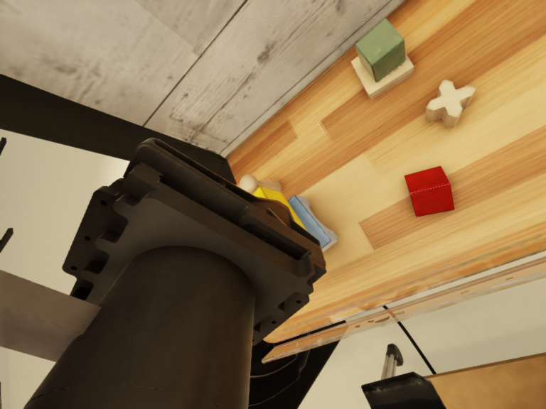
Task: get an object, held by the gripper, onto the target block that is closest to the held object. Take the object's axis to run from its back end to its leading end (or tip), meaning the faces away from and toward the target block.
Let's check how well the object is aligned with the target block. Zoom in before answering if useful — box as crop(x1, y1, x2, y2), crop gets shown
crop(230, 170, 380, 320)
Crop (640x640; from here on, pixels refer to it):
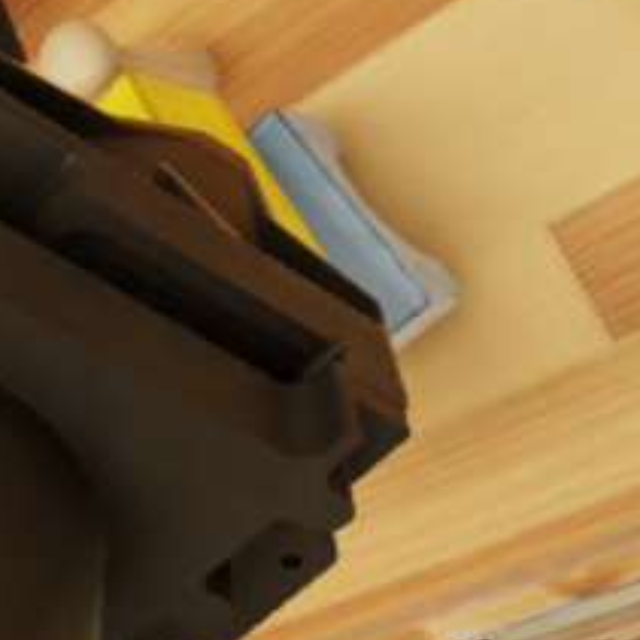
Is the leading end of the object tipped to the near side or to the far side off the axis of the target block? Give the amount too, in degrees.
Near side, 12 degrees
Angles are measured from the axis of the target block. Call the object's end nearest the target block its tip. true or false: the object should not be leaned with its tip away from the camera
false
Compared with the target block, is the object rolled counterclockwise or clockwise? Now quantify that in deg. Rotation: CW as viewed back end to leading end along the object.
Counterclockwise, 2 degrees
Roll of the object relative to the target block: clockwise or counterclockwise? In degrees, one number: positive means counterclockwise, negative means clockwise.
2
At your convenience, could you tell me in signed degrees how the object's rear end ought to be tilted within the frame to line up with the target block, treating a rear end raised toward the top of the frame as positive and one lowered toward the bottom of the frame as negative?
-7°
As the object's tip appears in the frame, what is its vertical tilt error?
Tip tilted down
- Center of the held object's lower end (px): (241, 242)
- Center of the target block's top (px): (303, 239)
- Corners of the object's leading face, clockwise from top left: (220, 97), (365, 311), (266, 403), (142, 186)
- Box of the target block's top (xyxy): [190, 103, 434, 383]
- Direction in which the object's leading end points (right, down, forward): [0.67, 0.18, 0.72]
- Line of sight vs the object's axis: 40 degrees
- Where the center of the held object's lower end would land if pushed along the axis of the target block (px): (305, 240)
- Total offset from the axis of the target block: 0.5 mm
